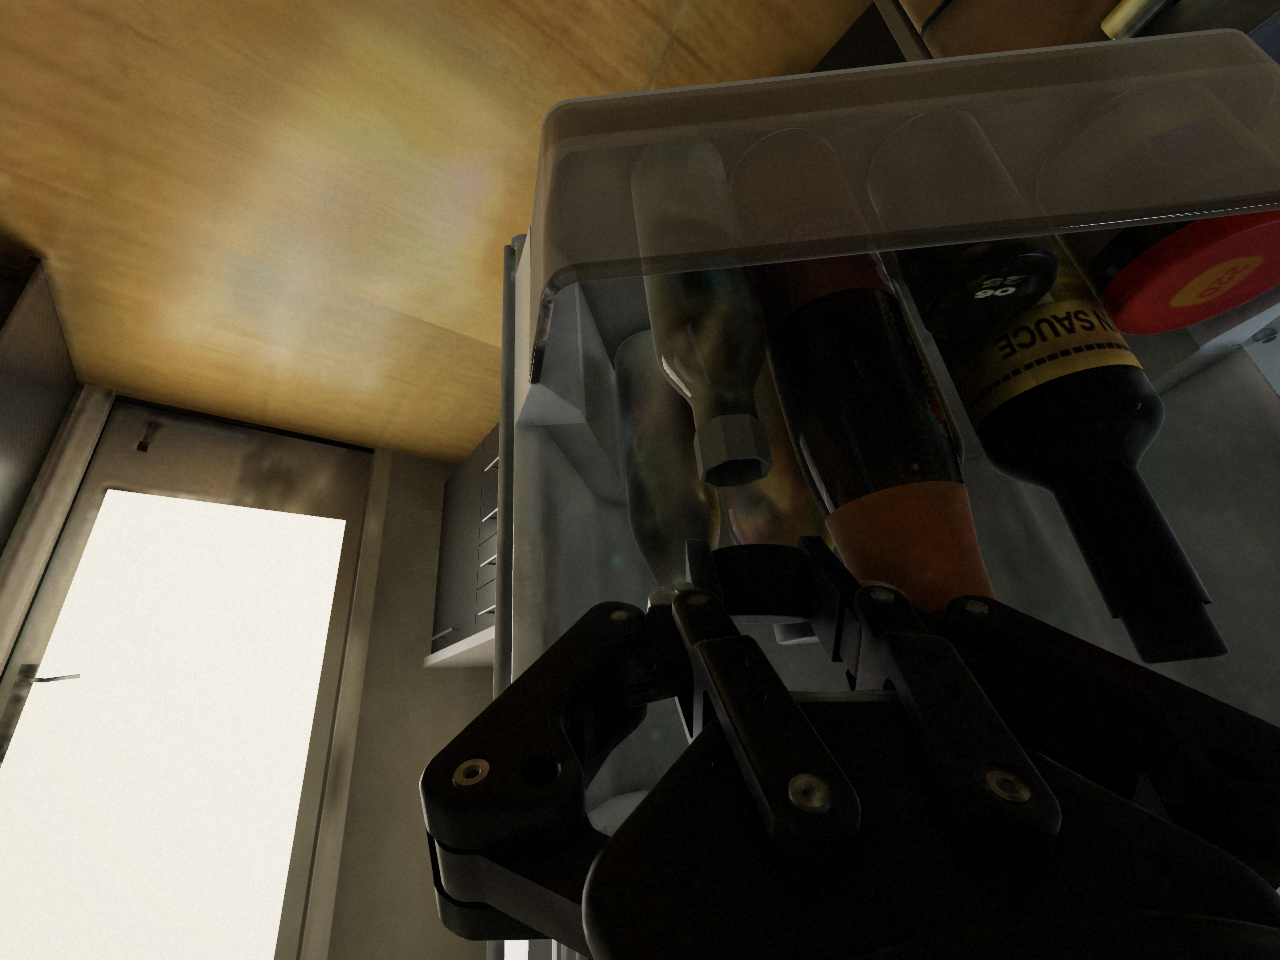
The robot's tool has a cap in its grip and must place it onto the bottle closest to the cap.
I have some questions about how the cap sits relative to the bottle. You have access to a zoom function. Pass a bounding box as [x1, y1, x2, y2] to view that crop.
[620, 340, 940, 660]
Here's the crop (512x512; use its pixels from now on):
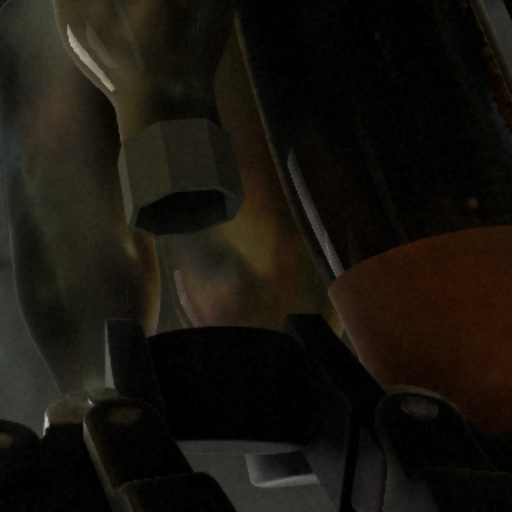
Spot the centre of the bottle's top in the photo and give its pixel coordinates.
(184, 214)
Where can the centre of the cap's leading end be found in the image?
(219, 342)
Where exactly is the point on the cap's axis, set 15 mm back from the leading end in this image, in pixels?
(223, 421)
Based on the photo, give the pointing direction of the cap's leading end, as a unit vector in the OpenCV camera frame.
[0.03, -0.94, 0.34]
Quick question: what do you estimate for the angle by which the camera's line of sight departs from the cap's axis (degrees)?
78
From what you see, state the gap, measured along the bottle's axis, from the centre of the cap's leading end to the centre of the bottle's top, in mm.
30.0
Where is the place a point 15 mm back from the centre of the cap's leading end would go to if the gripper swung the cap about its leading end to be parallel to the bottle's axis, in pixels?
(235, 419)
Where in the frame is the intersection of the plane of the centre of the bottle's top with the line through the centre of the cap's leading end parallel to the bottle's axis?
(191, 205)
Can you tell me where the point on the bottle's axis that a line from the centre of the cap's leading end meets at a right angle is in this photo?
(212, 348)
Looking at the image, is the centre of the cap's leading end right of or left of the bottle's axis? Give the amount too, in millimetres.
1.6 mm right
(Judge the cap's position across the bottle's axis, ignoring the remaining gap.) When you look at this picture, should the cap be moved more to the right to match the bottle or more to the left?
left
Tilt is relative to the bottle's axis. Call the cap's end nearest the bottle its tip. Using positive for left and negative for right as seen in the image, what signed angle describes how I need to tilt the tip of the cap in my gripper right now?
9°
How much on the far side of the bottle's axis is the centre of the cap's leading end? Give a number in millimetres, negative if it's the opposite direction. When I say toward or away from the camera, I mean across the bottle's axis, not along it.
-3.6
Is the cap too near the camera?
Yes
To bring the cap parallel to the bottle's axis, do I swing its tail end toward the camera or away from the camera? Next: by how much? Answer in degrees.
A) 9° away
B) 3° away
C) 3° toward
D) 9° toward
C
